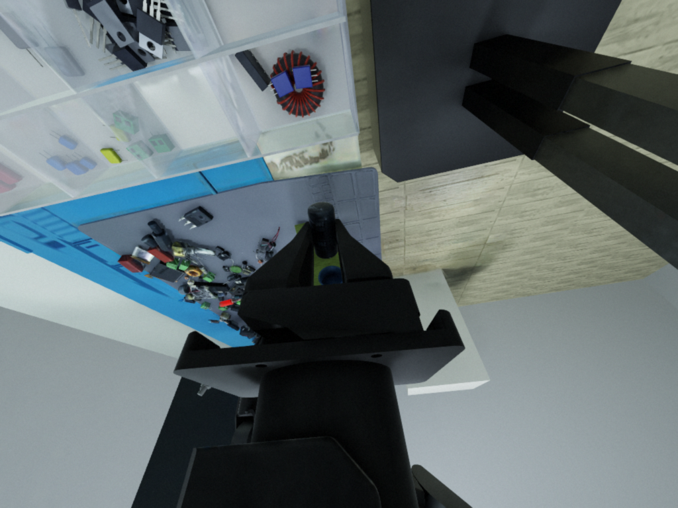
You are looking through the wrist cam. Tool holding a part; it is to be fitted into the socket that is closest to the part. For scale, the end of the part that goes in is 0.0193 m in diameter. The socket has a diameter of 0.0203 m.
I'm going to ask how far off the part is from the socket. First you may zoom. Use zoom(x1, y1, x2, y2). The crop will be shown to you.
zoom(270, 180, 390, 300)
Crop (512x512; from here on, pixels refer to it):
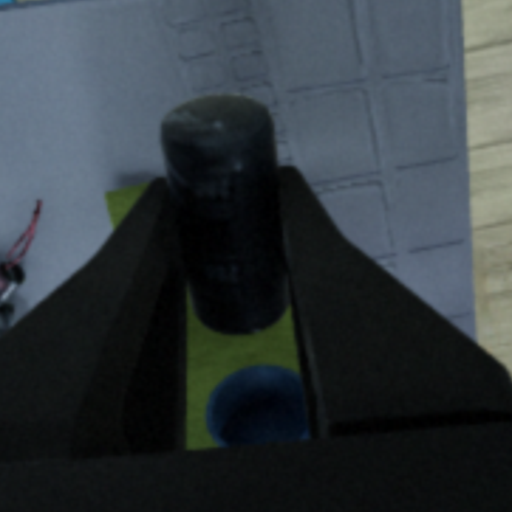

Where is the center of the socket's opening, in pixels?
(261, 410)

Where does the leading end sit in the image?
(243, 307)

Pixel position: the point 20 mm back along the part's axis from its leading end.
(229, 220)

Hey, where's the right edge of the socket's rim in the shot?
(312, 402)

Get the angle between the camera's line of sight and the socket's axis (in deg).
33

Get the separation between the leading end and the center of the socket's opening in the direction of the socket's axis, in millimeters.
20.3

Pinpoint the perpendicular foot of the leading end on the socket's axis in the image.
(252, 350)

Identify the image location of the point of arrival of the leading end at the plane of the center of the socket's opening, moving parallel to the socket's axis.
(252, 368)

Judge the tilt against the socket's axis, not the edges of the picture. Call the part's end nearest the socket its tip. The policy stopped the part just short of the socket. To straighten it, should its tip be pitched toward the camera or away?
Its tip should be pitched away from the camera.

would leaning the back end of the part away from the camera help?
no

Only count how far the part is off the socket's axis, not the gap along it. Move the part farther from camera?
No

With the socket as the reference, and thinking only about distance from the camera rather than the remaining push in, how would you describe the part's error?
Further from the camera than the target
